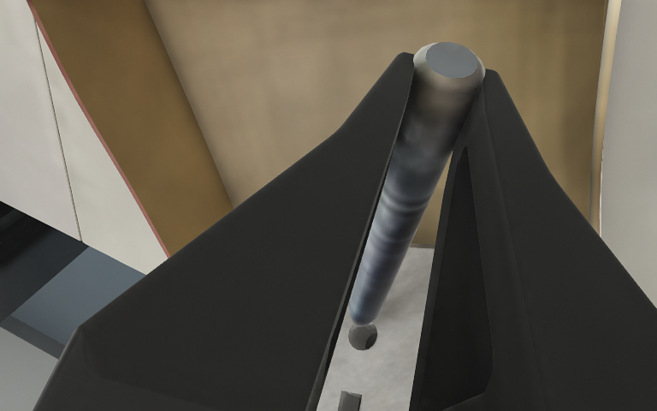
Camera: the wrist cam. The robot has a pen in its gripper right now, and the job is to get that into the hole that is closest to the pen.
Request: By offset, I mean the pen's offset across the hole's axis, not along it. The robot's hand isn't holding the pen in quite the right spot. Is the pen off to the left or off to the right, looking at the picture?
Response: It's off to the right.
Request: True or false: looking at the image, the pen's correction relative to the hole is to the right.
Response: False
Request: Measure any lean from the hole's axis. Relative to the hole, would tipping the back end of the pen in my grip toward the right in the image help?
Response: No
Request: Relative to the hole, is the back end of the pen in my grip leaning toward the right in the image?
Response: Yes
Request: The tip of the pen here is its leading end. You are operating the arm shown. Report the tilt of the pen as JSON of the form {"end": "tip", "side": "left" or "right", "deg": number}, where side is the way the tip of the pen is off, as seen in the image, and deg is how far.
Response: {"end": "tip", "side": "left", "deg": 26}
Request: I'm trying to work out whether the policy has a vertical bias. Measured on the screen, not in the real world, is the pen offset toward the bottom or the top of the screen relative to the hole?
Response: Top
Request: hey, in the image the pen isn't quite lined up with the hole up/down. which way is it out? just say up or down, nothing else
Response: up
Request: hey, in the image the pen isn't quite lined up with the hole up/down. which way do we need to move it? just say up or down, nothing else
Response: down
